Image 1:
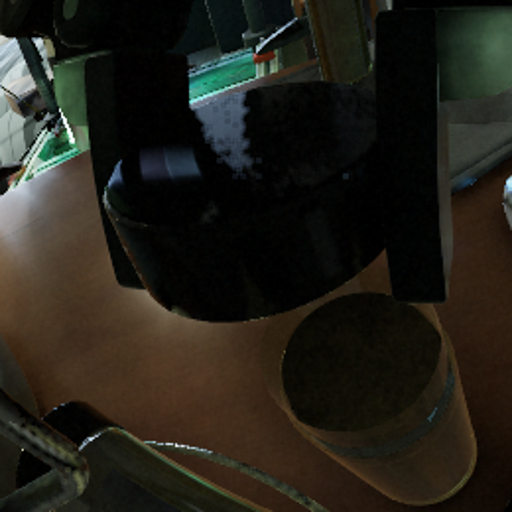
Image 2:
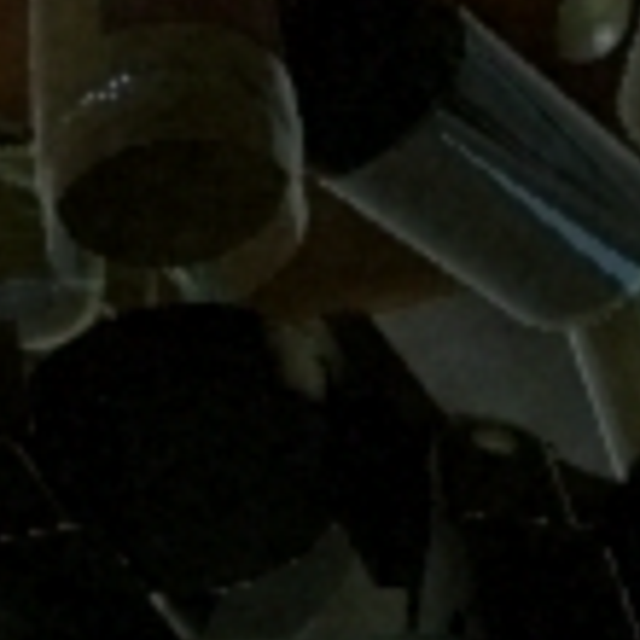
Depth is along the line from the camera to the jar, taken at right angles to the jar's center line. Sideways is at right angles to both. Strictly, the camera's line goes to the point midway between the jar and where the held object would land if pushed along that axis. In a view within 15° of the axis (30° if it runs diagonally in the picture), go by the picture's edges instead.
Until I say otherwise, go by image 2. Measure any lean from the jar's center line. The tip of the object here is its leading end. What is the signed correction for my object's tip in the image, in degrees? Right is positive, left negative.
3°
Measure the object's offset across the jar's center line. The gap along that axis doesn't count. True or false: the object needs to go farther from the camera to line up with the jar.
True
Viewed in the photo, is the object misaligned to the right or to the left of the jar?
Left
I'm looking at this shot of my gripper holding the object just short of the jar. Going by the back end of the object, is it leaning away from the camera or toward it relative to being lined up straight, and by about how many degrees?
Toward the camera, 10°
